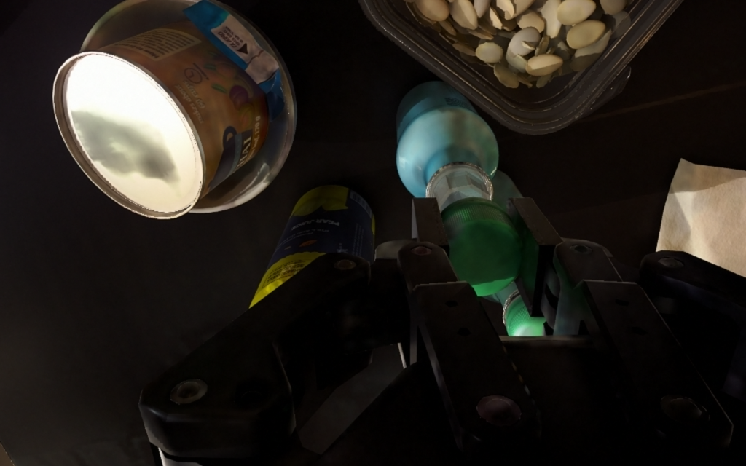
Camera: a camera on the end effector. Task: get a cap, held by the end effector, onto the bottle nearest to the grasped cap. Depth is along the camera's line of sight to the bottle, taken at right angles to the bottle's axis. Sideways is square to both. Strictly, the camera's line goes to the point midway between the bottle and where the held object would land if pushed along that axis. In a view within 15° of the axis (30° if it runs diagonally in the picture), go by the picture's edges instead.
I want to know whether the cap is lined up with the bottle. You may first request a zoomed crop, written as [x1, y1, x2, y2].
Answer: [390, 140, 550, 300]
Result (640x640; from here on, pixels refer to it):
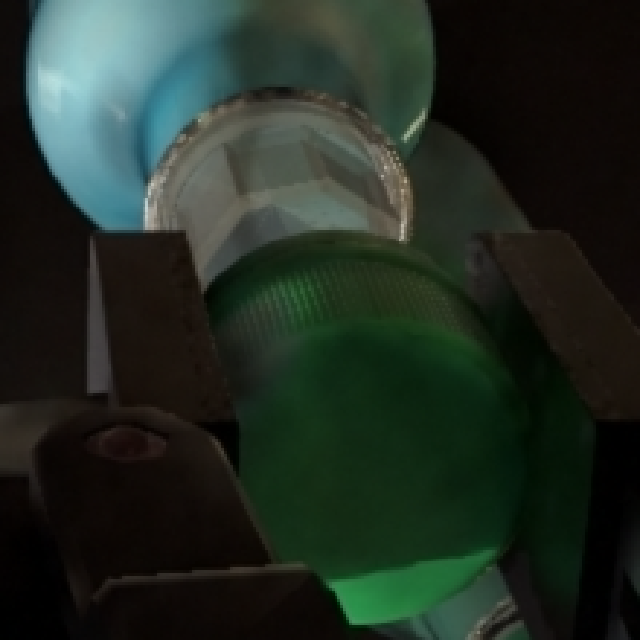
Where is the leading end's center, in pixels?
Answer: (325, 373)
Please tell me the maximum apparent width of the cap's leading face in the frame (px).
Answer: 316 px
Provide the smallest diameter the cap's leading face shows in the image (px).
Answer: 277 px
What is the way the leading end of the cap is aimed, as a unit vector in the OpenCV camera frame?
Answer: [0.01, -0.41, 0.91]
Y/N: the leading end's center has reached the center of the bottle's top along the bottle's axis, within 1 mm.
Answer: No
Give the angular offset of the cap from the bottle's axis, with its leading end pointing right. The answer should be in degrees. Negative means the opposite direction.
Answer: -0.6
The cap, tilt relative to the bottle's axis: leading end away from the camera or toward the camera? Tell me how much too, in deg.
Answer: Toward, 0.6°
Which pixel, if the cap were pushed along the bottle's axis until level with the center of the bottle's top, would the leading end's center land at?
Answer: (288, 267)
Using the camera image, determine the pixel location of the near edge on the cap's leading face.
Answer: (277, 237)
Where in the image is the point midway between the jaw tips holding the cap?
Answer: (316, 347)
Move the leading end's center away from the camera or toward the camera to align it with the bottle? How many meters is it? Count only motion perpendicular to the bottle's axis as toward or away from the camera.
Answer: Away, 0.0022 m
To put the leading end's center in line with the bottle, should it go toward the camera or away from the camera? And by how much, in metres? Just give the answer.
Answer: Away, 0.0022 m
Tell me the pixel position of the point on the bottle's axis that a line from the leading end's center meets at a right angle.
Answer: (339, 394)
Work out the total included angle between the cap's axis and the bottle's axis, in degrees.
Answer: 0.9°
